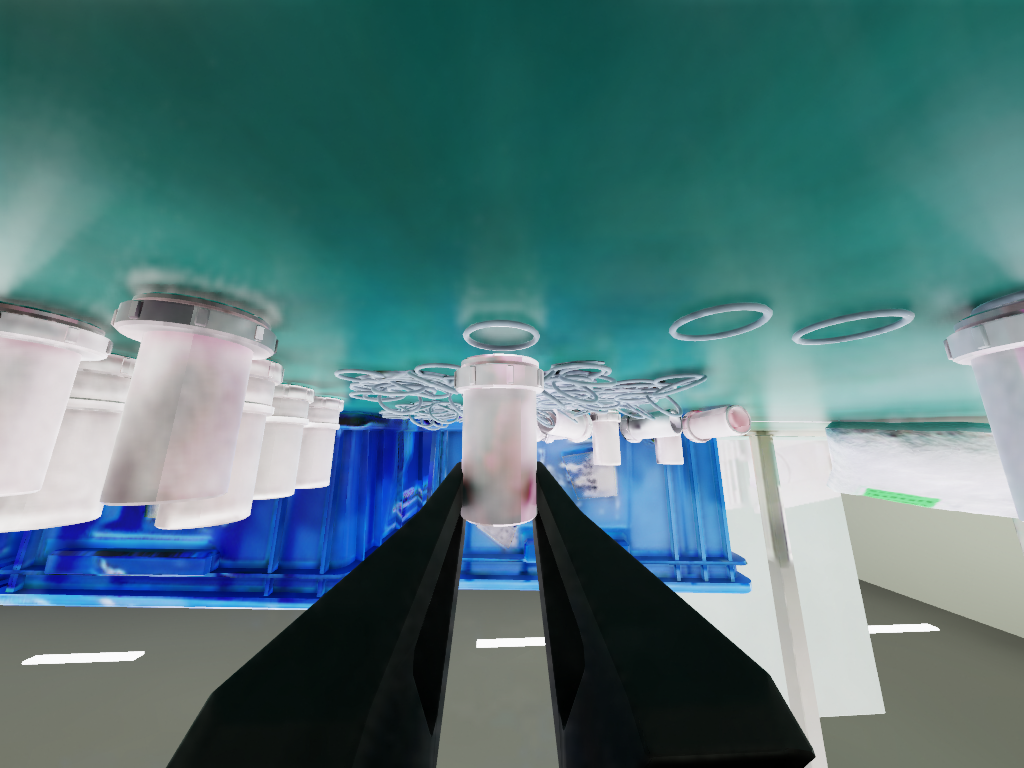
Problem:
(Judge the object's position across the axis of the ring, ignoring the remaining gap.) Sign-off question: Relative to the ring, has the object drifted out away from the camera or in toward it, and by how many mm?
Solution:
Out away from the camera, 10 mm
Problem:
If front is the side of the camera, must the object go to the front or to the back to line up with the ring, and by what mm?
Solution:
To the front, 10 mm.
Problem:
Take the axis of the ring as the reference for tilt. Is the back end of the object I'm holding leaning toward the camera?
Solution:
No.
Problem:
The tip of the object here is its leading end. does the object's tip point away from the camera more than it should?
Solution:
no
